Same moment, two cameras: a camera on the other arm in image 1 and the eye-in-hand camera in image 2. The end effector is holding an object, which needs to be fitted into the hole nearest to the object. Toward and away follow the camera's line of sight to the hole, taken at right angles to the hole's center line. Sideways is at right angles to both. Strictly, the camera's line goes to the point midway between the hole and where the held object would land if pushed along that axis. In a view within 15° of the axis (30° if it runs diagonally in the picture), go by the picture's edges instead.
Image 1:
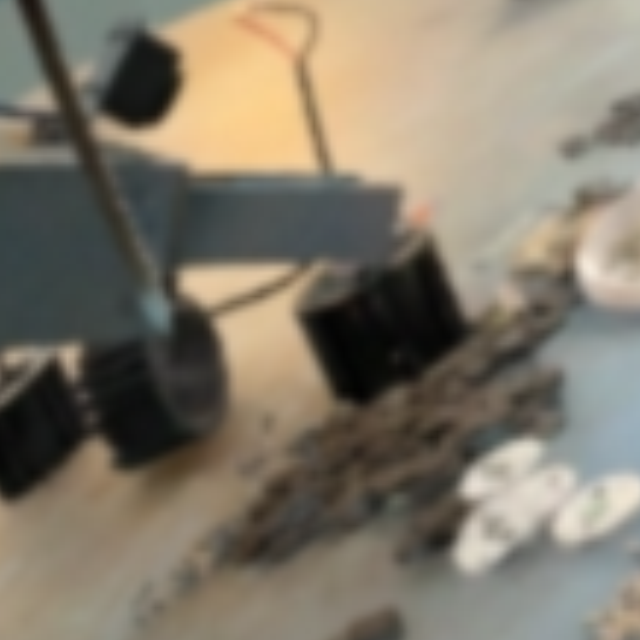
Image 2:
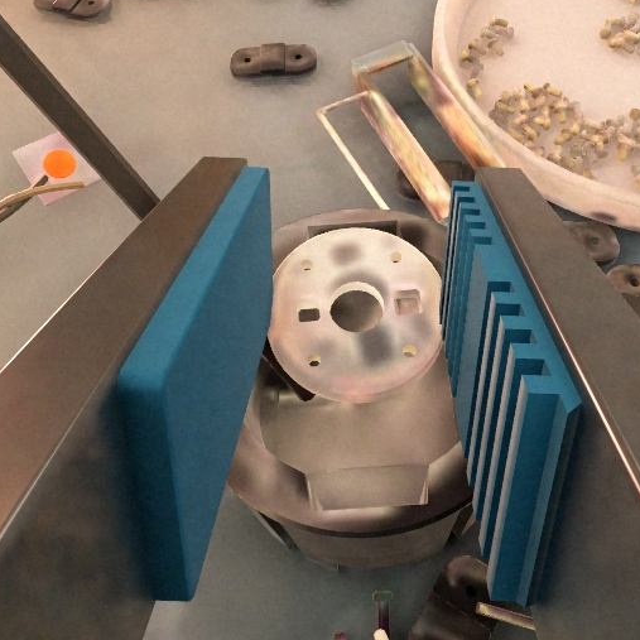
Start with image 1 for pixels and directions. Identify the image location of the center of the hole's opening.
x=359, y=265
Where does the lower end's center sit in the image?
x=366, y=251
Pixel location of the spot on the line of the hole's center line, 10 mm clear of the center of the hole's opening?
x=348, y=237
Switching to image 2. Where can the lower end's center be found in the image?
x=356, y=314
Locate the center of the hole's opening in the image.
x=359, y=347
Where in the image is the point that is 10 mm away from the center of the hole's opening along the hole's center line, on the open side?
x=356, y=314
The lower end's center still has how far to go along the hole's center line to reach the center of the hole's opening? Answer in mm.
2.5 mm
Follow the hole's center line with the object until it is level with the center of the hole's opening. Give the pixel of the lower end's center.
x=357, y=322
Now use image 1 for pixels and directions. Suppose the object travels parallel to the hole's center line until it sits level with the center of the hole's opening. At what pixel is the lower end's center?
x=369, y=258
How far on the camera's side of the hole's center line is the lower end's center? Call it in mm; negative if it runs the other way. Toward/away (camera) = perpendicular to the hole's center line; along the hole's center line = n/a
-1.6
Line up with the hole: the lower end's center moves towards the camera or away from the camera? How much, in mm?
Towards, 1.6 mm
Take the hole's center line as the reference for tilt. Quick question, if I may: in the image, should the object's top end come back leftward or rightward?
It should come back 4° rightward.
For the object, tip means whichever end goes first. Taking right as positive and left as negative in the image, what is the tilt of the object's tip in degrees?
4°
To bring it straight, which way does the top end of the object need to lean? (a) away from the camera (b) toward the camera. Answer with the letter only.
a
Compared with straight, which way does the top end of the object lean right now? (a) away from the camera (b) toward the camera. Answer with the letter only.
b
